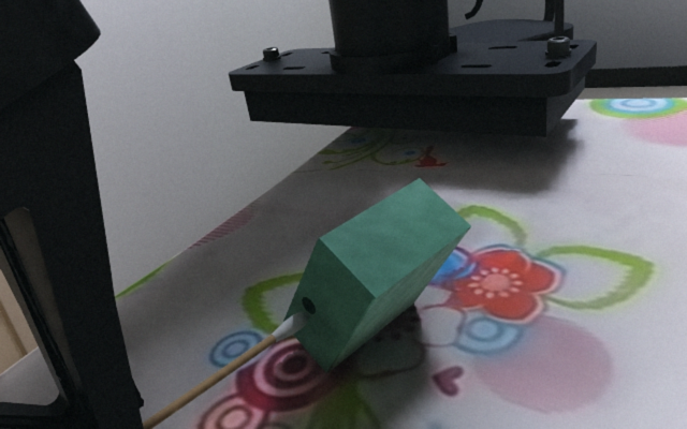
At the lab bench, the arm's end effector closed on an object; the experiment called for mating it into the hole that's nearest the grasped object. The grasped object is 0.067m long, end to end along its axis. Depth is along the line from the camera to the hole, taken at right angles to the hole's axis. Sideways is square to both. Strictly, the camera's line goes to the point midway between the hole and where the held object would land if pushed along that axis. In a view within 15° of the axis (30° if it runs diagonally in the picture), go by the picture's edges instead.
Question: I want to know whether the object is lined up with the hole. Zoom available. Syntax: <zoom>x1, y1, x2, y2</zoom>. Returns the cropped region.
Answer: <zoom>210, 280, 330, 400</zoom>
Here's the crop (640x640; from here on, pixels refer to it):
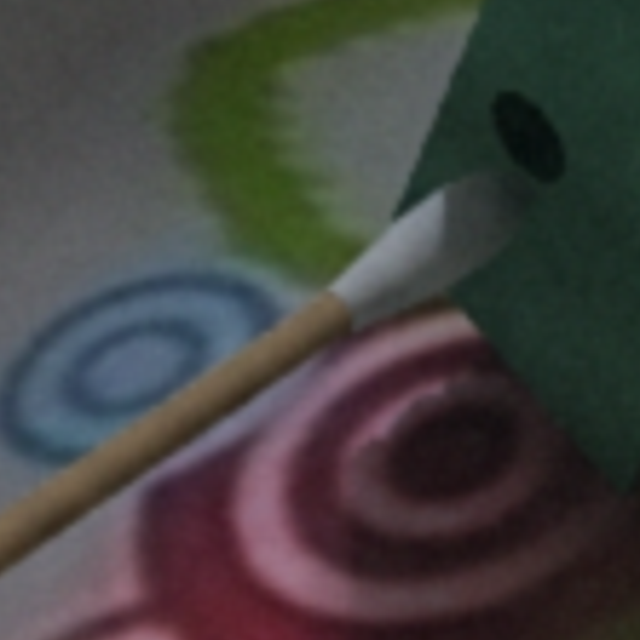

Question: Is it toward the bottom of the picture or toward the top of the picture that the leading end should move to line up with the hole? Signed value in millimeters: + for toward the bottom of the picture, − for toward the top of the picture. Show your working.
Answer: Leading end at [524, 183], hole at [528, 136]
Gap along the axis ≈ 0.7 mm
Pushed straight in, it lands at [535, 176]
Its miss has a component of 36.4 px toward the bottom of the picture
Scale that way ≈ 20.4 px/mm
Offset = 36.4 / 20.4 = 1.8 mm
Final answer: -1.8

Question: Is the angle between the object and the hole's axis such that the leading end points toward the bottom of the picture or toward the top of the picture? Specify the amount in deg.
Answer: 0 degrees

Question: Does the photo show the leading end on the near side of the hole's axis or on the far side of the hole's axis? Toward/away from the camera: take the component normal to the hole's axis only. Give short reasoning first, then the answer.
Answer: Leading end at [524, 183], hole at [528, 136]
Gap along the axis ≈ 0.7 mm
Pushed straight in, it lands at [535, 176]
Its miss has a component of 16.1 px to the far side
Scale that way ≈ 9.78 px/mm
Offset = 16.1 / 9.78 = 1.6 mm
Final answer: Far side

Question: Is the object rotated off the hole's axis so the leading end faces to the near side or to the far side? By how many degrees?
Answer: Far side, 2 degrees
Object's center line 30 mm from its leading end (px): [18, 532]
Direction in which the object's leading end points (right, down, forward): [0.68, -0.39, 0.62]
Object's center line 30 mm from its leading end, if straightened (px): [14, 538]
